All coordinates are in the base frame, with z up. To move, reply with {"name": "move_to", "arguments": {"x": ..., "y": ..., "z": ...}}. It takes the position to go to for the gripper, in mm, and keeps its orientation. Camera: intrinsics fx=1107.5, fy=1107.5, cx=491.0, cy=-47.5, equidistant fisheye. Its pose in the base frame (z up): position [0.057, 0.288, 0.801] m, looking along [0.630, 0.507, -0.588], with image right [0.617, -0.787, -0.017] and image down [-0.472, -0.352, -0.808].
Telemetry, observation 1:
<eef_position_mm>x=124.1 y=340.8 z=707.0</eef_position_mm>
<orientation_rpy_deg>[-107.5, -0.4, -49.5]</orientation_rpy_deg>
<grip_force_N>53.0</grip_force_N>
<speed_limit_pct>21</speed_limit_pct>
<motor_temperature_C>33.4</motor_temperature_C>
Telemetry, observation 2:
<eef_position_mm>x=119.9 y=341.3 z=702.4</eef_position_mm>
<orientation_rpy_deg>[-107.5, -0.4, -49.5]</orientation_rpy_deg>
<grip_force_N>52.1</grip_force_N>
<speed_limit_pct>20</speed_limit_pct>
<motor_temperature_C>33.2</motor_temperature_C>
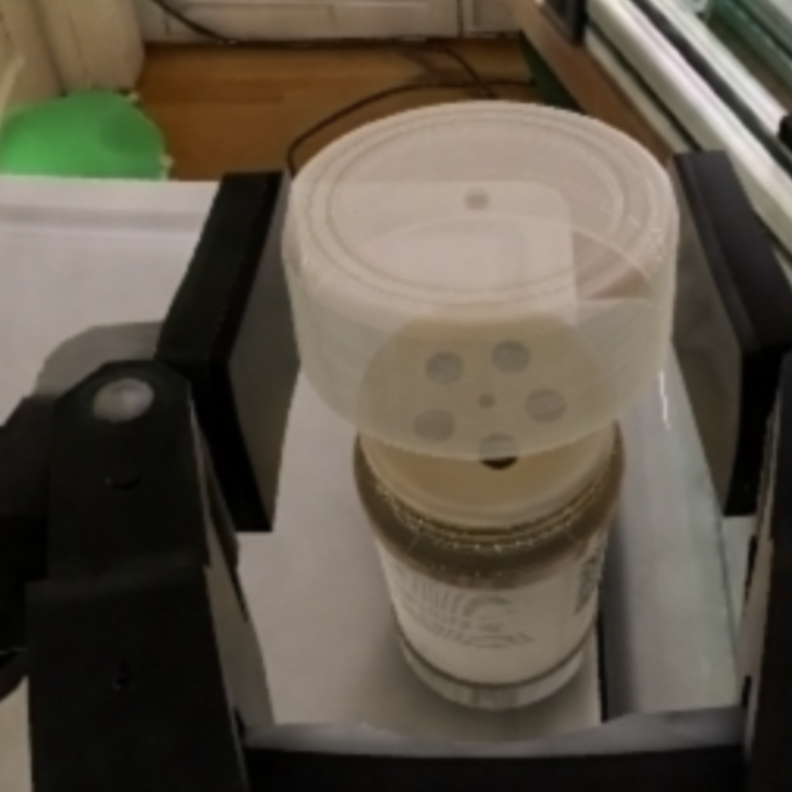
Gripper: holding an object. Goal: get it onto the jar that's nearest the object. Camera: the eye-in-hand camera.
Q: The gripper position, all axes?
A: x=119.9 y=341.3 z=702.4

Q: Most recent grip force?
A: 52.1 N

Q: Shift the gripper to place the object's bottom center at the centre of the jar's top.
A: {"name": "move_to", "arguments": {"x": 129.1, "y": 349.1, "z": 664.1}}
